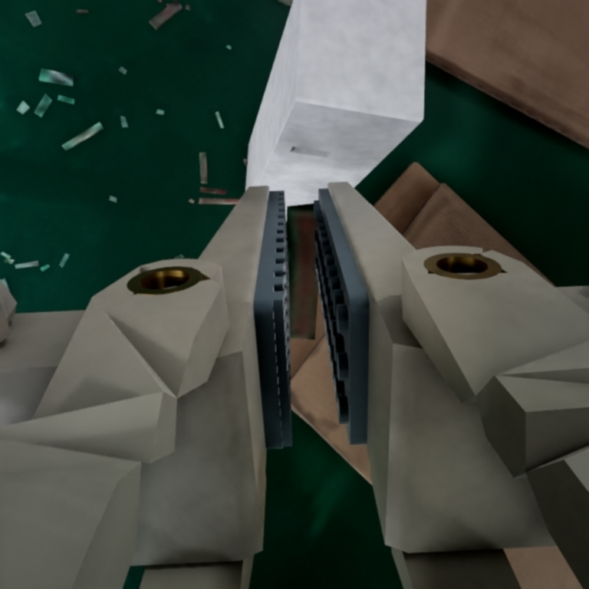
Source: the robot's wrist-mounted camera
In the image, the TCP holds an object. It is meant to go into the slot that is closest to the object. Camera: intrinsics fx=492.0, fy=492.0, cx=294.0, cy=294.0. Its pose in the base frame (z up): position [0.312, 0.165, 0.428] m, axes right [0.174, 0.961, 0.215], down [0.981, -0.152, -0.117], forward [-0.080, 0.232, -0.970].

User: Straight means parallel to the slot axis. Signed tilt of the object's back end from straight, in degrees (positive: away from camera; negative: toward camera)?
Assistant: +6°
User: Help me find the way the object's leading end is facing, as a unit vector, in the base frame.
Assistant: [-0.97, 0.21, 0.09]
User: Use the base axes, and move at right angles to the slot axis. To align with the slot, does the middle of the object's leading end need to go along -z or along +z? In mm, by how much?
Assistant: 0 mm
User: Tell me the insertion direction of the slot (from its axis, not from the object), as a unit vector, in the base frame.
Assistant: [-0.97, 0.23, 0.00]
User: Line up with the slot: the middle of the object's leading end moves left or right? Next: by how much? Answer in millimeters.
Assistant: 0 mm
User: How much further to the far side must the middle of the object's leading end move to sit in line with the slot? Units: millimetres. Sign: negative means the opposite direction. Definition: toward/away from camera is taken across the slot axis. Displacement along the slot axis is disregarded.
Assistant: 0
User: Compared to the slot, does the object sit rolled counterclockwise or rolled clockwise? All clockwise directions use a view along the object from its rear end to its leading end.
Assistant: counterclockwise
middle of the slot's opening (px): (310, 152)
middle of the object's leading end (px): (305, 202)
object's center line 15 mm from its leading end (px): (301, 271)
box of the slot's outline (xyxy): [289, 146, 331, 157]
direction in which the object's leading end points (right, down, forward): [0.05, -1.00, 0.03]
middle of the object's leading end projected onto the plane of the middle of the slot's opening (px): (308, 152)
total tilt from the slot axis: 6 degrees
